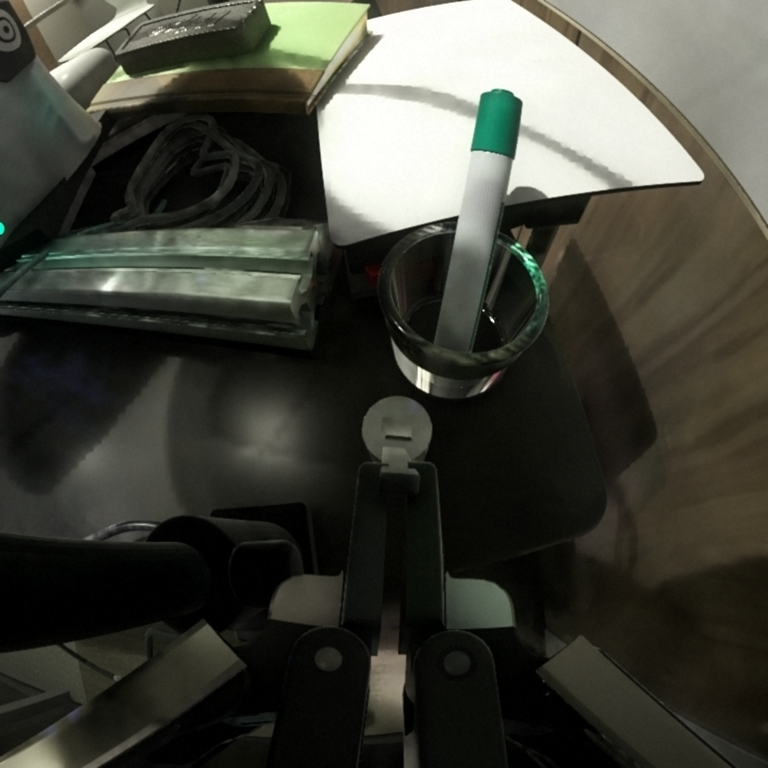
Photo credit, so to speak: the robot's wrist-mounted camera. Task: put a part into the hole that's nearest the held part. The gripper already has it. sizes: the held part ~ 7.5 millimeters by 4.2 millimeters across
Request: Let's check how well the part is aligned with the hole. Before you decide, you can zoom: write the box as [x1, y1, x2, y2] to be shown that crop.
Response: [330, 410, 460, 540]
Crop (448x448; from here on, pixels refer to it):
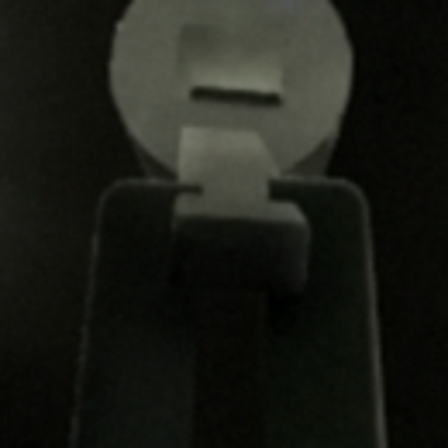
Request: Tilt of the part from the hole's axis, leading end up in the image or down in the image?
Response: up
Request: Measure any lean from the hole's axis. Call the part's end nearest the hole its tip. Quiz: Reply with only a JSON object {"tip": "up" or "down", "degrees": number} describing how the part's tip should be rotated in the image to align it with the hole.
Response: {"tip": "down", "degrees": 16}
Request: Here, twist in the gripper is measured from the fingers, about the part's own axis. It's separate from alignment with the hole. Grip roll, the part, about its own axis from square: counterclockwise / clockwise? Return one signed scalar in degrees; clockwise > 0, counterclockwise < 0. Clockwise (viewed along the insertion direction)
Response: 2
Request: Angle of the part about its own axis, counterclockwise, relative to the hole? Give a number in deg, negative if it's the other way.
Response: 1
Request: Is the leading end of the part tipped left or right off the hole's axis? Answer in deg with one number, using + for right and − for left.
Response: -2
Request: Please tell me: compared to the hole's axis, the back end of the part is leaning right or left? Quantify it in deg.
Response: 2° right
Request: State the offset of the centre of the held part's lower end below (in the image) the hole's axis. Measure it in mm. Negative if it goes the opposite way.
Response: 9.4
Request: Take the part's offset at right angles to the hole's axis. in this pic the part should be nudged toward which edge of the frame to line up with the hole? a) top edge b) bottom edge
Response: a
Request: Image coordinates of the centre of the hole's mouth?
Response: (230, 65)
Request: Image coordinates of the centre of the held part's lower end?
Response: (218, 150)
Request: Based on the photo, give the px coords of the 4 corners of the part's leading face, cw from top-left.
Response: (182, 125), (258, 131), (255, 174), (178, 168)
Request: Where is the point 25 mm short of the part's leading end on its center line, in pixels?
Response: (225, 182)
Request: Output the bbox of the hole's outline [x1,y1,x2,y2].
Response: [171, 23, 288, 108]
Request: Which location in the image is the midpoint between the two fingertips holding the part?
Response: (227, 281)
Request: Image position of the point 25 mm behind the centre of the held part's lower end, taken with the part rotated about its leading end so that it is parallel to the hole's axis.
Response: (211, 92)
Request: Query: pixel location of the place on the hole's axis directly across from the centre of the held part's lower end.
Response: (230, 56)
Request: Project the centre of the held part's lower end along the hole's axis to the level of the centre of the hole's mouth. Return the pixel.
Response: (219, 156)
